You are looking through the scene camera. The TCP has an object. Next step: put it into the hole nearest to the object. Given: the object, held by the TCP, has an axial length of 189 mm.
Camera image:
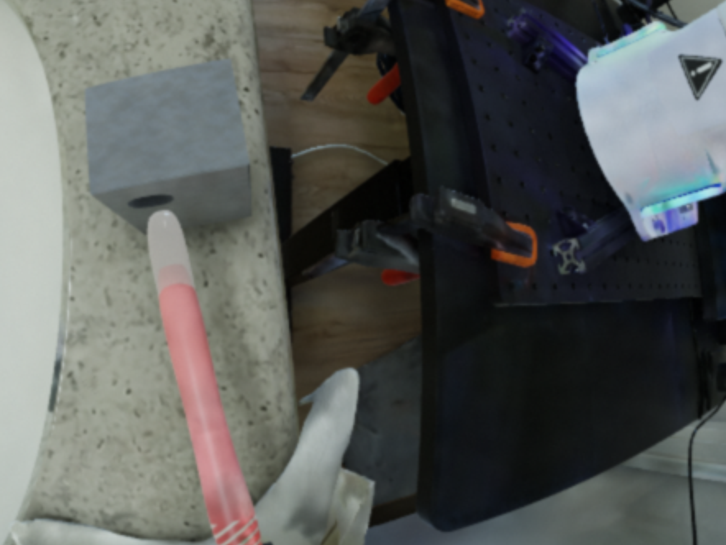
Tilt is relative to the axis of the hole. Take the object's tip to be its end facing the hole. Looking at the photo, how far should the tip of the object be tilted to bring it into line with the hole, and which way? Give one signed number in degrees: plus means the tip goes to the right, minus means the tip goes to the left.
2.8°

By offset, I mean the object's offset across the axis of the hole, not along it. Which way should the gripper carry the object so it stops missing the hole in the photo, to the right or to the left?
It should carry it to the left.

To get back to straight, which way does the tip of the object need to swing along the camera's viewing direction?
Toward the camera
